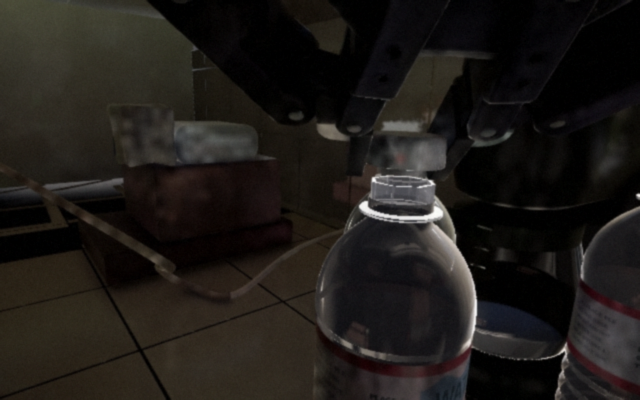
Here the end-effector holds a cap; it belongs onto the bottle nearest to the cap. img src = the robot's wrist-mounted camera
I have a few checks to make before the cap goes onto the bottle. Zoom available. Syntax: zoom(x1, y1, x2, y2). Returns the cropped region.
zoom(350, 110, 480, 240)
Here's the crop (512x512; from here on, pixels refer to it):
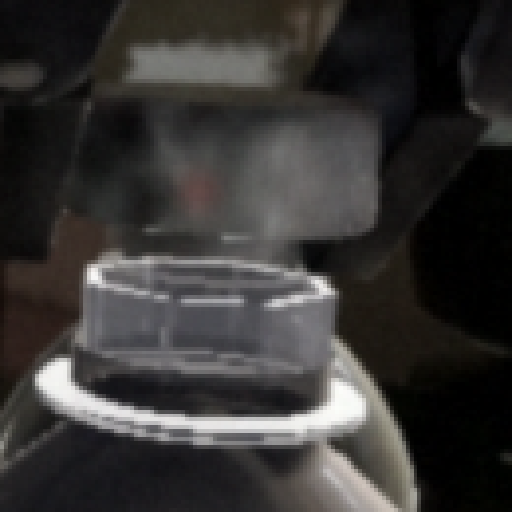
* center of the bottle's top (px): [206, 279]
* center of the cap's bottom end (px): [210, 213]
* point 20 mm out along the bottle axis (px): [223, 69]
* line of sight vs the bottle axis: 79.7 deg
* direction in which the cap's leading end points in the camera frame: [-0.04, 0.97, 0.25]
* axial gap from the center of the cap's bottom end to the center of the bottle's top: 0.64 cm
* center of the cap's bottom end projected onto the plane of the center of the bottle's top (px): [205, 279]
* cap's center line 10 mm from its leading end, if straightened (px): [219, 108]
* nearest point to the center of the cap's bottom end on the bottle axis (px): [212, 213]

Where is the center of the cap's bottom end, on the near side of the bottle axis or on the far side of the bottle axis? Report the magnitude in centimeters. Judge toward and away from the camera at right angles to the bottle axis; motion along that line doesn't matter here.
far side, 0.01 cm

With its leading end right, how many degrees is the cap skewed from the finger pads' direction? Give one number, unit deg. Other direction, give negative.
-0.1

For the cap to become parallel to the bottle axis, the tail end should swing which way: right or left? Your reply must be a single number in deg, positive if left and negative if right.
0.9
